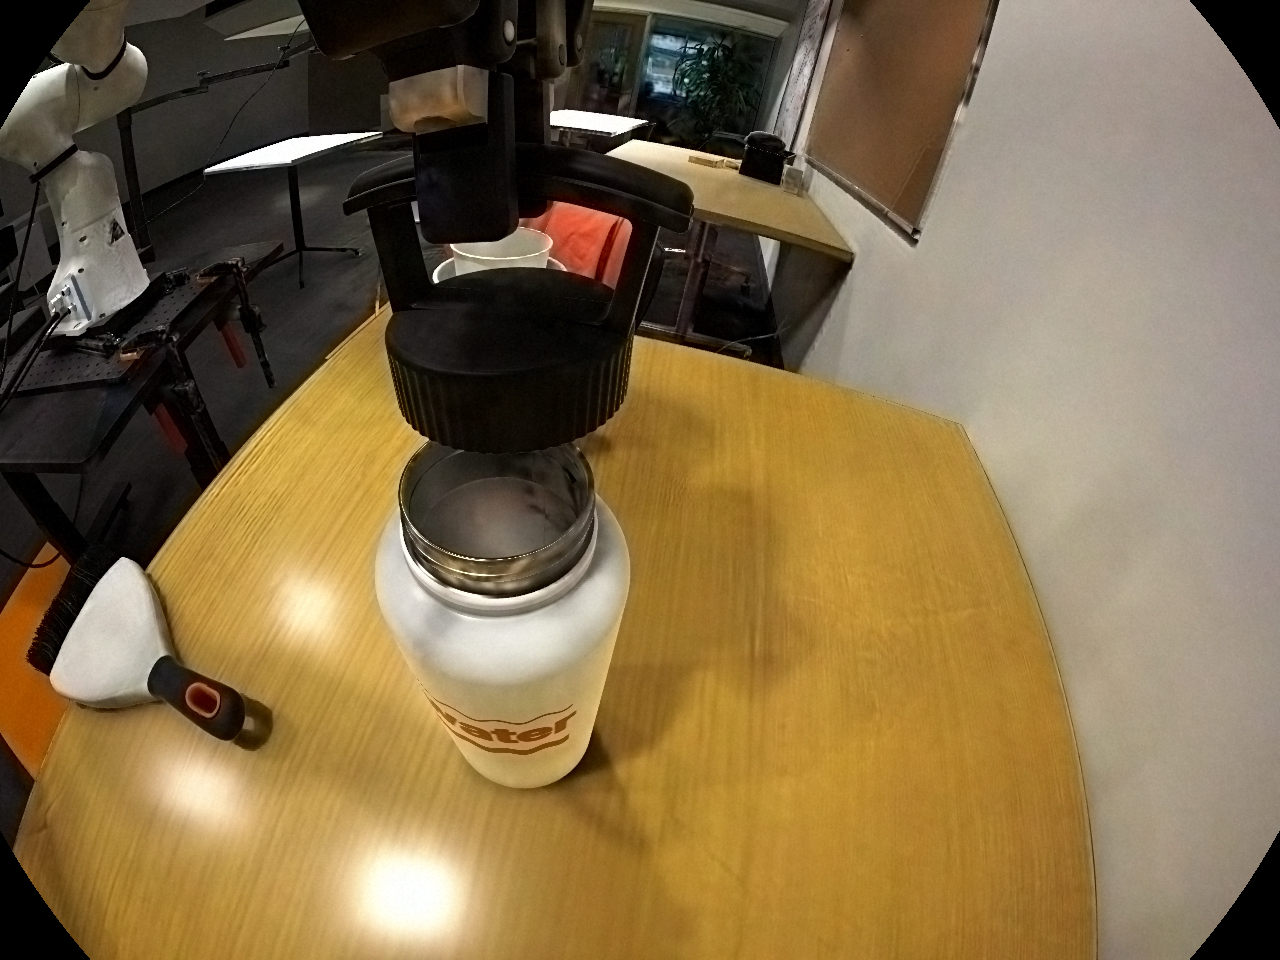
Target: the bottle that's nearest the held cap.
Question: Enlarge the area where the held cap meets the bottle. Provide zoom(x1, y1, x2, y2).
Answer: zoom(210, 190, 690, 670)
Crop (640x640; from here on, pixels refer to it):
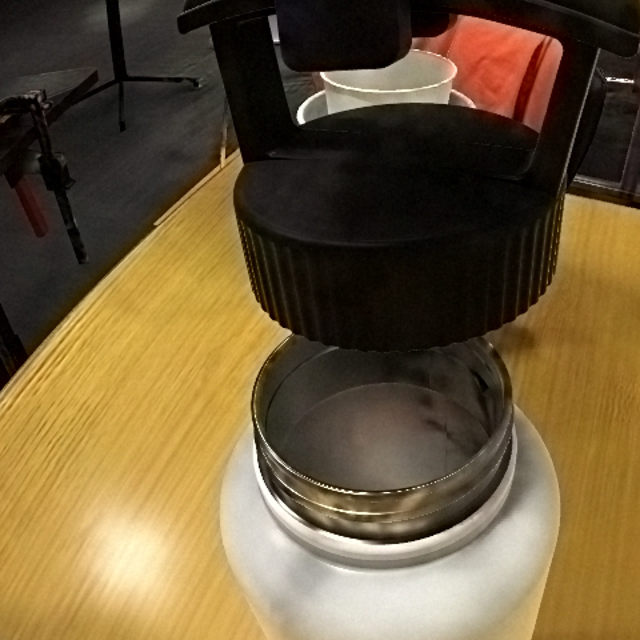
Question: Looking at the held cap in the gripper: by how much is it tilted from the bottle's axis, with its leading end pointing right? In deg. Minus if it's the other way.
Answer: 2.6
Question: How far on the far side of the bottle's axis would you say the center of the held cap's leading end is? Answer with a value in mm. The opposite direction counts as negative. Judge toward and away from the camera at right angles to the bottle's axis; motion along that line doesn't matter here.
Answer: 20.1
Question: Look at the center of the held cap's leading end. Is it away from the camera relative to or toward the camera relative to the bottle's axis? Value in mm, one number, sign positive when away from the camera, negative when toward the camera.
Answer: 20.1
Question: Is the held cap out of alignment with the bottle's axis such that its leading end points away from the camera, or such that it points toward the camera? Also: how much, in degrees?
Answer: Toward, 1.3°
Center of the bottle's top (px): (380, 386)
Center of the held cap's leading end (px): (403, 253)
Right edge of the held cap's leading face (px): (553, 245)
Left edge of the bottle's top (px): (248, 393)
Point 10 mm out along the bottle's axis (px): (378, 352)
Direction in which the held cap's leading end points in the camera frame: [-0.10, 0.71, 0.69]
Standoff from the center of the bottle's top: 20.7 mm
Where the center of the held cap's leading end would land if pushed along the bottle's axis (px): (403, 325)
